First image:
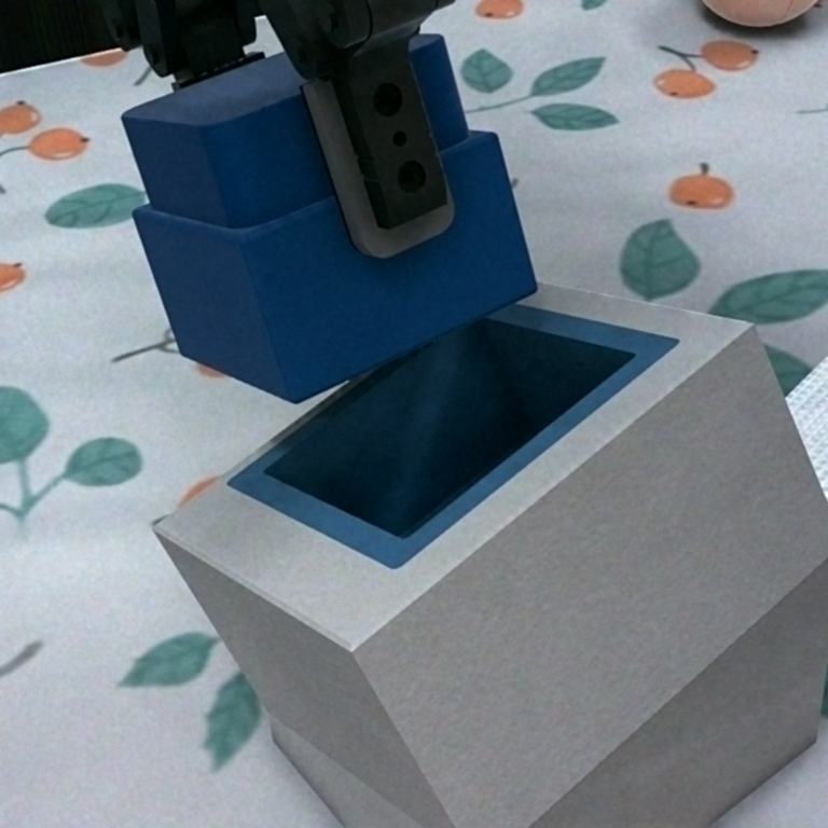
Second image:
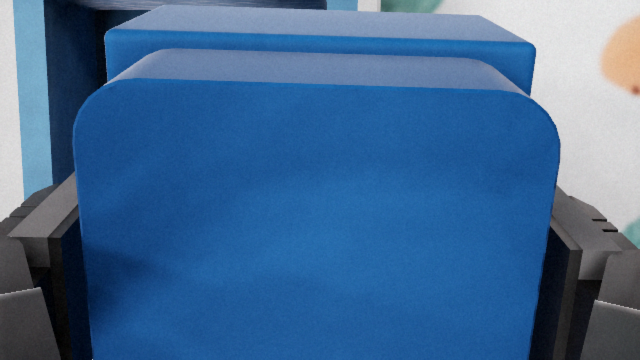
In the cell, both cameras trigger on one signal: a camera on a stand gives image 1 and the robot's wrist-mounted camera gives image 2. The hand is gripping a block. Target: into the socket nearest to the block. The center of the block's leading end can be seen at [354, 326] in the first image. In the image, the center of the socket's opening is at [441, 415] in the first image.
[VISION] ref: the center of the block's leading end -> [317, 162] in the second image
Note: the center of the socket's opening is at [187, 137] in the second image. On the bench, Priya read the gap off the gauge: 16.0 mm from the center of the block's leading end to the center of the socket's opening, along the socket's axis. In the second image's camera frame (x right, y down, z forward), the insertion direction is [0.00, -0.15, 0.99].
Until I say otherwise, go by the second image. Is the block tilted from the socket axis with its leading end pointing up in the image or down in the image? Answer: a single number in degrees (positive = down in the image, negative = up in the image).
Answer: -11

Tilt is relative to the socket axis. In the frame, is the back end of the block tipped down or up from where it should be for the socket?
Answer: down

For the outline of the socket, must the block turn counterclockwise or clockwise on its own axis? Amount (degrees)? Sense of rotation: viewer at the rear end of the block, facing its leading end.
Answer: 1° counterclockwise

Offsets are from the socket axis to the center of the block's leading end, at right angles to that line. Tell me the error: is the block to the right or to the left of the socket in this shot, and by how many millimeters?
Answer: To the right, 30.2 millimeters

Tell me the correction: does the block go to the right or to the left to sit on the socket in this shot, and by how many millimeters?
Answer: To the left, 30.2 millimeters

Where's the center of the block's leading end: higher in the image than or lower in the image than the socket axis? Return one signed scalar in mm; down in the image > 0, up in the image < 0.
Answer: +3.8

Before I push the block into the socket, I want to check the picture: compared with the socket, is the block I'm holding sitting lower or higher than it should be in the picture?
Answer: lower
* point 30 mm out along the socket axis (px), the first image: [381, 300]
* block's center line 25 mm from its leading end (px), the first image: [322, 223]
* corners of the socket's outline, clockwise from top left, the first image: [261, 472], [471, 314], [638, 354], [404, 540]
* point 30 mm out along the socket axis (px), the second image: [157, 151]
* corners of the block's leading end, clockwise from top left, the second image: [159, 3], [484, 14], [452, 299], [173, 290]
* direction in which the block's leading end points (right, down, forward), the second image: [0.01, -0.34, 0.94]
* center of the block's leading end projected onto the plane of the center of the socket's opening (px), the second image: [317, 154]
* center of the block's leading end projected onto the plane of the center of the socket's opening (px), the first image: [384, 383]
